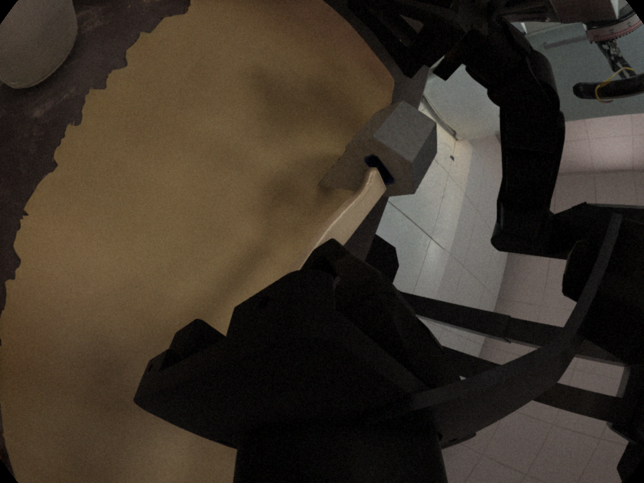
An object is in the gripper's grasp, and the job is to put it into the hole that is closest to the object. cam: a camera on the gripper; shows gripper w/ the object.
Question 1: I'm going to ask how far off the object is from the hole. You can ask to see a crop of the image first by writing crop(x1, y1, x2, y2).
crop(300, 110, 440, 250)
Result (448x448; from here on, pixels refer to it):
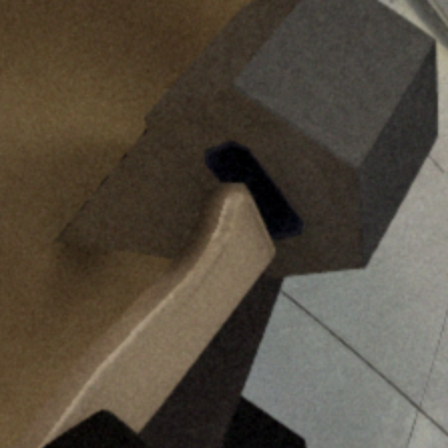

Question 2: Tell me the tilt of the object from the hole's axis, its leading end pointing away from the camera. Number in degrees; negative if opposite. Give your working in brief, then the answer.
If it were straight, the object would be seen about 54° from end-on
It's seen about 57° from end-on
Its rear end leans 57 - 54 = 3° farther from the camera, so its leading end points closer to the camera
Answer: -3

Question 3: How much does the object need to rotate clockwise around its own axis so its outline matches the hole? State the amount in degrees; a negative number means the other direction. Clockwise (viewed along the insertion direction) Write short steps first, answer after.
Across its leading end, its midline runs from [233, 178] to [265, 250]
Matched to the hole, that would run from [223, 178] to [275, 250]
So it's rolled about 17° clockwise
Answer: -17
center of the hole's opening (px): [254, 192]
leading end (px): [250, 215]
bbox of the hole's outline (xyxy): [209, 145, 298, 236]
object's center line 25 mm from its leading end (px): [181, 299]
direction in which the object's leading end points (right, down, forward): [0.62, -0.75, 0.26]
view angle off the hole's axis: 53 degrees
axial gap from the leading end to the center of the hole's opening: 5.4 mm
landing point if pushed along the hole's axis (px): [262, 198]
